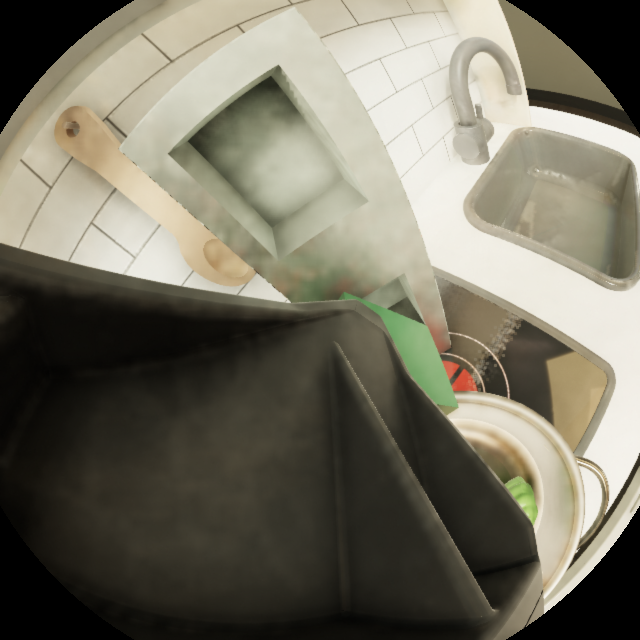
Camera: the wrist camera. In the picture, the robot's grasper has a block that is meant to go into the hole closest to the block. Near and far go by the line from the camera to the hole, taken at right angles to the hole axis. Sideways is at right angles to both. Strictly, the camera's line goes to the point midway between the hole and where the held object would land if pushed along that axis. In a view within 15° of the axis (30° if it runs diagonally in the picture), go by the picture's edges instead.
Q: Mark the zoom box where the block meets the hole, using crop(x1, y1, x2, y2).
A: crop(220, 110, 520, 410)
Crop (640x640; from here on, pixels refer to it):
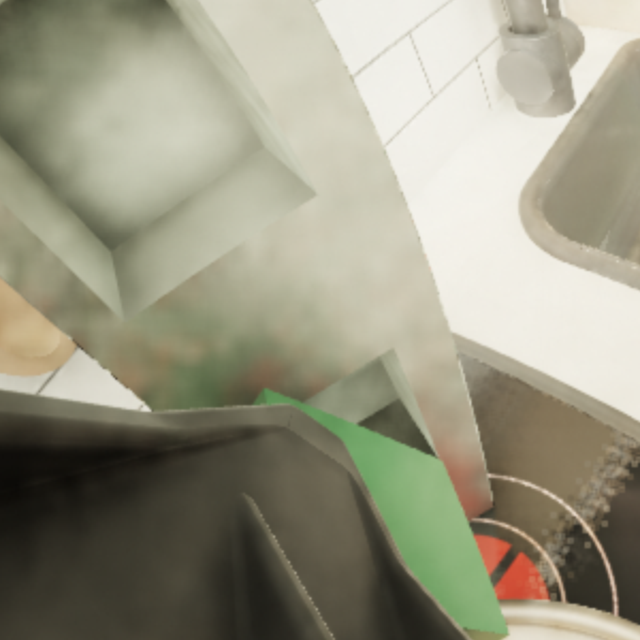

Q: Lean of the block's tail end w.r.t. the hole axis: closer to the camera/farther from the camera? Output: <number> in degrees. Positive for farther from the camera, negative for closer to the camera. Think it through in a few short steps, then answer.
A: If it were straight, the block would be seen about 57° from end-on
It's seen about 48° from end-on
Its tail end leans 57 - 48 = 9° closer to the camera, so its leading end points farther from the camera
Answer: -9

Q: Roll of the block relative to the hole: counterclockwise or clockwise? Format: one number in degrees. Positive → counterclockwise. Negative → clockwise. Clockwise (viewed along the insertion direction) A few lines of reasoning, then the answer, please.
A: Across its leading end, its midline runs from [225, 445] to [398, 504]
Matched to the hole, that would run from [269, 407] to [358, 530]
So it's rolled about 32° counterclockwise
Answer: 32

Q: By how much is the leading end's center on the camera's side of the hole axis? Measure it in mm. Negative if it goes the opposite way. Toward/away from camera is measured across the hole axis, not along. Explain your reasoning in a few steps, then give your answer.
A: Leading end at [320, 477], hole at [355, 451]
Gap along the axis ≈ 8.3 mm
Pushed straight in, it lands at [305, 444]
Its miss has a component of 30.0 px closer to the camera
Scale that way ≈ 2.91 px/mm
Offset = 30.0 / 2.91 = 10.3 mm
Answer: 10.3

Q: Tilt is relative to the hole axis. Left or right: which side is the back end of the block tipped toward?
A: Left
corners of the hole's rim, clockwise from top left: [241, 439], [393, 347], [440, 461], [326, 526]
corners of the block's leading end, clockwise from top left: [263, 387], [442, 460], [359, 541], [192, 493]
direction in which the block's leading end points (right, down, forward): [-0.03, -0.69, 0.73]
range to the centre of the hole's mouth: 11.3 cm
